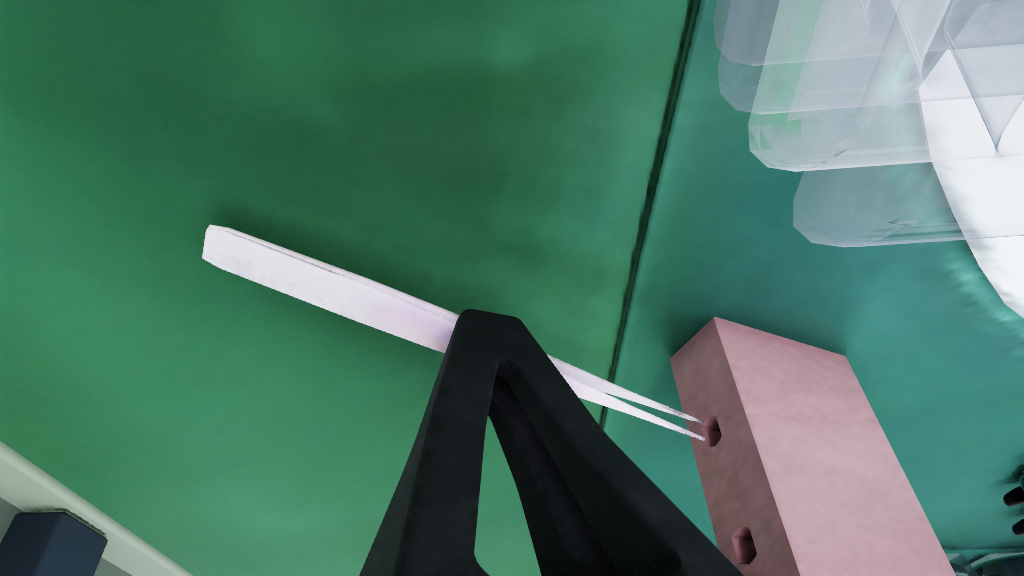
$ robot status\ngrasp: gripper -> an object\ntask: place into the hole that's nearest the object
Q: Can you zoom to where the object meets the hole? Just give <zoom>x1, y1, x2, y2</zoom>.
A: <zoom>600, 370, 760, 530</zoom>
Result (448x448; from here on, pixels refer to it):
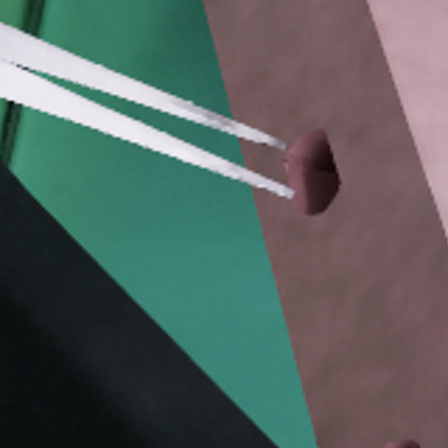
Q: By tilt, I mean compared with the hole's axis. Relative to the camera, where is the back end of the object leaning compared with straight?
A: Away from the camera
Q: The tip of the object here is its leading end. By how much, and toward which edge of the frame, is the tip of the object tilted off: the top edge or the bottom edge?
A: 7° toward the bottom edge
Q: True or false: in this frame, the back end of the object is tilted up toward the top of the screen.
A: True
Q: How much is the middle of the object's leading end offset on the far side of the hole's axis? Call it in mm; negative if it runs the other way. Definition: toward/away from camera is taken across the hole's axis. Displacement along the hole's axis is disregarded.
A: 0.6
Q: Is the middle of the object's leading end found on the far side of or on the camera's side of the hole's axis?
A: Far side
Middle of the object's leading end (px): (286, 169)
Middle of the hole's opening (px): (311, 173)
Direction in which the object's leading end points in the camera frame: [0.90, 0.37, 0.24]
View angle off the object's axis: 55 degrees
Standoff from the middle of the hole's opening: 2.2 mm
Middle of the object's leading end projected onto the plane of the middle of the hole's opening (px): (306, 173)
